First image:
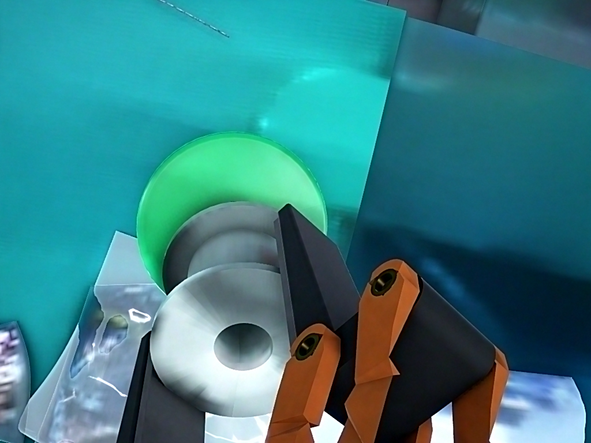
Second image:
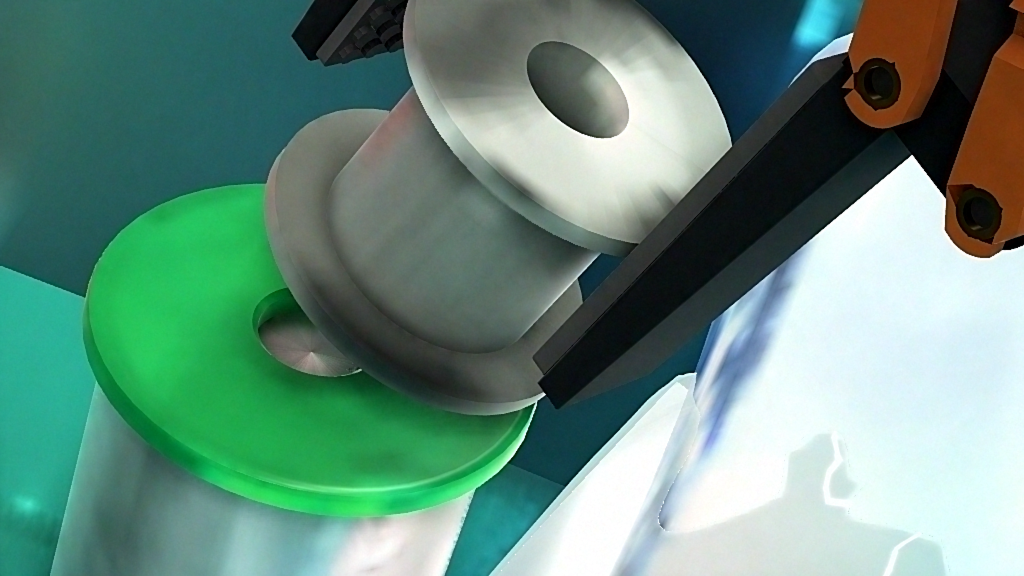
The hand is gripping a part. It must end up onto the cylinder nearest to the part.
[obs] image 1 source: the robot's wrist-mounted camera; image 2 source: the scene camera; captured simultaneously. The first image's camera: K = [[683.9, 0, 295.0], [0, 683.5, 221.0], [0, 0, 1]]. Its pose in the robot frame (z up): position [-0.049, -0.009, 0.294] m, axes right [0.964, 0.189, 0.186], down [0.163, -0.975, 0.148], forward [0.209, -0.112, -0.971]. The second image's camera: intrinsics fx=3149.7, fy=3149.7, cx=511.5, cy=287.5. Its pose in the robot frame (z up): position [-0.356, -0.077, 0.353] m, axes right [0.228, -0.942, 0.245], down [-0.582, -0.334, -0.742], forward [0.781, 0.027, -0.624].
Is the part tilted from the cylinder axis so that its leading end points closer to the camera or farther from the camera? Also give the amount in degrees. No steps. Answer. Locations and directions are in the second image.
4° farther
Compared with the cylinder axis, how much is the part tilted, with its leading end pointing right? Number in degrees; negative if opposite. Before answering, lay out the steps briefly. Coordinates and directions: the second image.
Leading end at [421, 264]
30 mm back along its center line: [538, 134]
If it were straight, that would be at [473, 95]
The difference has a component of 73.4 px right
At about 7.55 px/mm, that's 73.4 / 7.55 = 9.7 mm
Its rear end leans asin(9.7 / 30) = 19° that way, so its leading end points left
So: -19
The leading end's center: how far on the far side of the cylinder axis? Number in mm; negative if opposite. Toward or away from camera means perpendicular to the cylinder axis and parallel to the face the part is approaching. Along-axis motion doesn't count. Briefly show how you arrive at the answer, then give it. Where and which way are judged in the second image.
Leading end at [421, 264], cylinder at [317, 330]
Gap along the axis ≈ 15.3 mm
Pushed straight on, it lands at [397, 345]
Its miss has a component of 8.4 px farther from the camera
Scale that way ≈ 4.59 px/mm
Offset = 8.4 / 4.59 = 1.8 mm
So: +1.8
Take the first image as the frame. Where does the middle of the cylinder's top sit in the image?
[234, 228]
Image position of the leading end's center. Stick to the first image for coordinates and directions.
[241, 271]
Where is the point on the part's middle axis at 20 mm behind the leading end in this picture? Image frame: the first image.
[242, 306]
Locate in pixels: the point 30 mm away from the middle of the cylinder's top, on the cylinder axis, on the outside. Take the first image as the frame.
[244, 244]
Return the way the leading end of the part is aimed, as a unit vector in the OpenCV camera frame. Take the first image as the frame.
[-0.08, -0.45, 0.89]
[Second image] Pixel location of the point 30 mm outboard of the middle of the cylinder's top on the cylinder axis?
[363, 167]
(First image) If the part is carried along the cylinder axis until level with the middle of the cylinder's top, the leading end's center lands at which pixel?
[236, 261]
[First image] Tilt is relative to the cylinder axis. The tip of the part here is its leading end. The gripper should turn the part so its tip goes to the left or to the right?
So the tip goes to the left.
